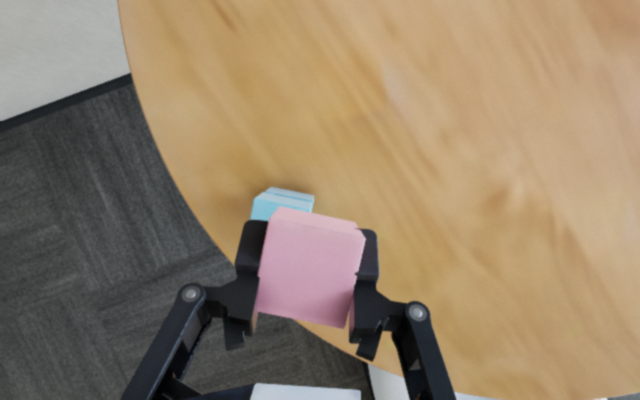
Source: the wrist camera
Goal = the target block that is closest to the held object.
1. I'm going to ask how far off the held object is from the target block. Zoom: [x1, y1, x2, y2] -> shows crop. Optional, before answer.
[170, 80, 420, 330]
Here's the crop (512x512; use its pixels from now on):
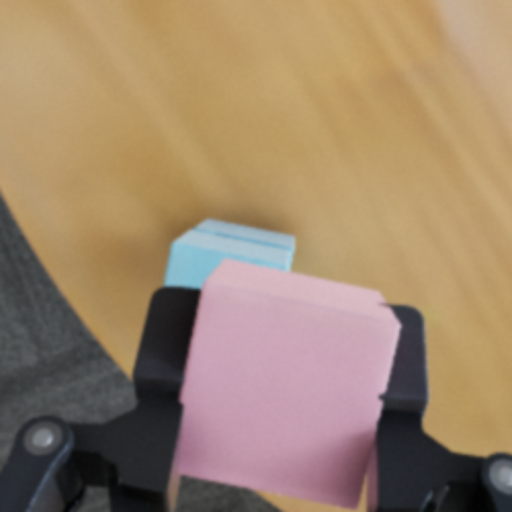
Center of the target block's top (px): [218, 311]
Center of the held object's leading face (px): [285, 350]
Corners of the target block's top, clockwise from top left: [170, 240], [289, 265], [265, 380], [148, 356]
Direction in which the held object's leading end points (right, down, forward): [-0.01, -0.10, 1.00]

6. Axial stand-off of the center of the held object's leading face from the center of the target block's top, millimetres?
Hard to tell from nearly end-on: roughly 35 to 55 mm. A look from the side would settle it.
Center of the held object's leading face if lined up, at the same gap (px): [190, 365]
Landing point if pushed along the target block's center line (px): [289, 300]

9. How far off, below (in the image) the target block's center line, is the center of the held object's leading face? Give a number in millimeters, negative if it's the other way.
-2.8

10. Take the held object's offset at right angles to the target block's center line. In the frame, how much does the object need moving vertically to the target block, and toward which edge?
2.8 mm, toward the bottom edge

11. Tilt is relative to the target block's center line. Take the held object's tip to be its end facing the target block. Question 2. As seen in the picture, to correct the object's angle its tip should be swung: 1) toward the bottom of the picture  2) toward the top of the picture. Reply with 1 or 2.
2
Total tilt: 2°
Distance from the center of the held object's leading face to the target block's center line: 18.3 mm
